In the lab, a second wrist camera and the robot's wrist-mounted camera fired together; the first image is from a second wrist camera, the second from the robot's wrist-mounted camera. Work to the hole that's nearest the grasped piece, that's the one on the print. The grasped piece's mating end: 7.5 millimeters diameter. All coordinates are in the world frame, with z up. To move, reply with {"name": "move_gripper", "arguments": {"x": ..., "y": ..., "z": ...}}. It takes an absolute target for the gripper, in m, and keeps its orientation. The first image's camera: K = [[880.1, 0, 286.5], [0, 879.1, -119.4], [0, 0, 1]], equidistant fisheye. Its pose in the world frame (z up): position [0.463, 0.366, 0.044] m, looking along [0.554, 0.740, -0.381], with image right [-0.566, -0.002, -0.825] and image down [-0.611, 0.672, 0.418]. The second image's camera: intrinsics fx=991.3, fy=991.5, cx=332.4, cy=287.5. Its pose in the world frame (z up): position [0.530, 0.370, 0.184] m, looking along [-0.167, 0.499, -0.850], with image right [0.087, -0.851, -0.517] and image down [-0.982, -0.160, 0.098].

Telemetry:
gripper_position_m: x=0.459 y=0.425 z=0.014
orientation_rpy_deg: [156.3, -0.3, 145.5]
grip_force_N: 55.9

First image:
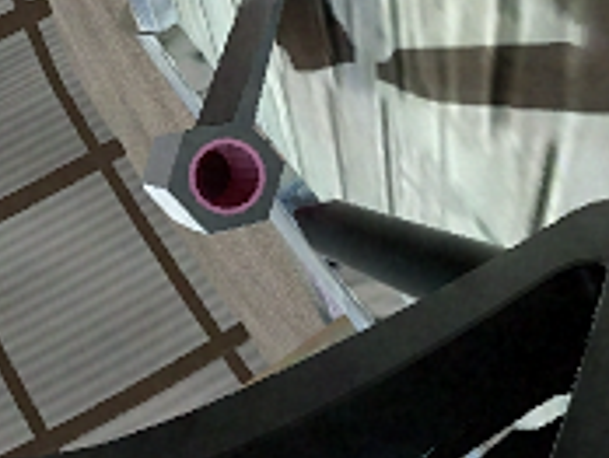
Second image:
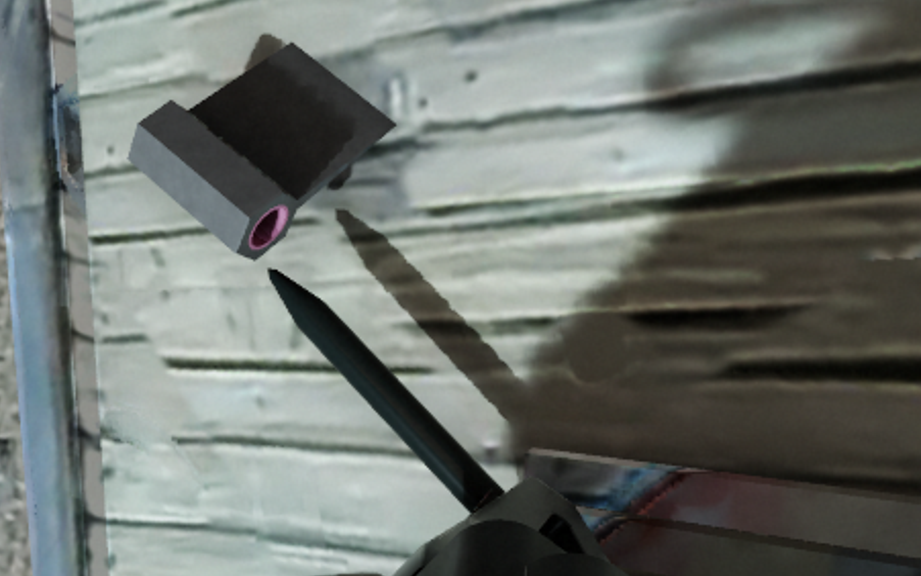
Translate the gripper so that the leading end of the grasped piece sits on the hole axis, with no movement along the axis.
{"name": "move_gripper", "arguments": {"x": 0.467, "y": 0.421, "z": 0.019}}

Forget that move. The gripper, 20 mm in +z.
{"name": "move_gripper", "arguments": {"x": 0.459, "y": 0.425, "z": 0.034}}
